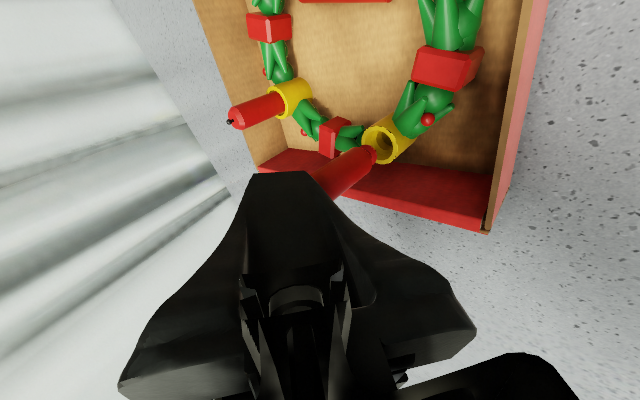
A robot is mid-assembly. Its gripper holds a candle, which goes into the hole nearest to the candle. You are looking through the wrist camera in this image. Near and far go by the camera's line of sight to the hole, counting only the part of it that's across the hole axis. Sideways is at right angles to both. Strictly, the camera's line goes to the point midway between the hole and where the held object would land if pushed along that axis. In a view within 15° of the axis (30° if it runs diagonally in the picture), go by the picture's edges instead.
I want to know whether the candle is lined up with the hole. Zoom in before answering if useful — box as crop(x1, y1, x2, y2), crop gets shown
crop(300, 90, 430, 220)
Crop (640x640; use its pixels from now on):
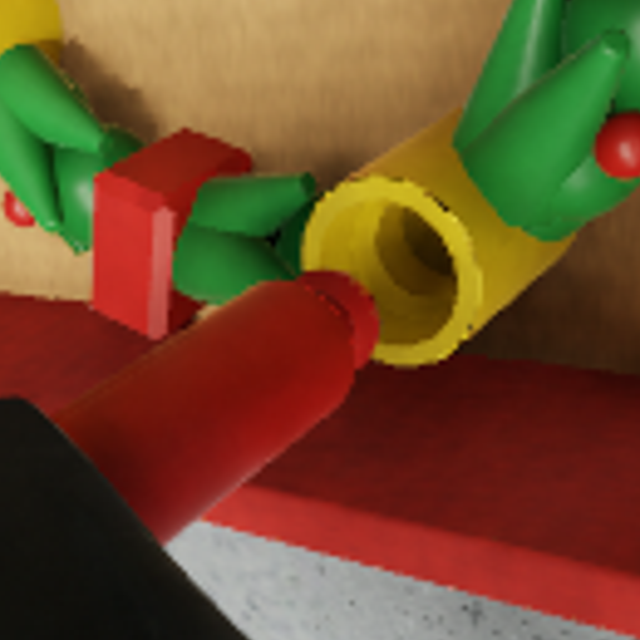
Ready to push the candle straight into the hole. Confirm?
Not yet. Tilt the candle's tail end 4 deg away from the viewer, pivoting on its leading end. Then guide it straight in.
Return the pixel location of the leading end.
(337, 315)
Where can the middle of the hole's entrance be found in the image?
(386, 275)
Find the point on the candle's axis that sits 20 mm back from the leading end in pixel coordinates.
(239, 386)
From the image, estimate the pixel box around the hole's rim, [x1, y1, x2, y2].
[319, 199, 457, 346]
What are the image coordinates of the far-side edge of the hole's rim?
(337, 312)
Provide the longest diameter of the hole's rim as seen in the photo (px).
156
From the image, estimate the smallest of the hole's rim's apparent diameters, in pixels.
127
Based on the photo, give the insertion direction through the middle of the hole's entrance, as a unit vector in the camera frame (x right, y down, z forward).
[0.65, -0.52, 0.56]
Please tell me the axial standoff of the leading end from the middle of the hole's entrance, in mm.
11.5
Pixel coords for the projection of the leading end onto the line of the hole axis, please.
(333, 315)
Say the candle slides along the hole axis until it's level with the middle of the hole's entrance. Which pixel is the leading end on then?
(390, 275)
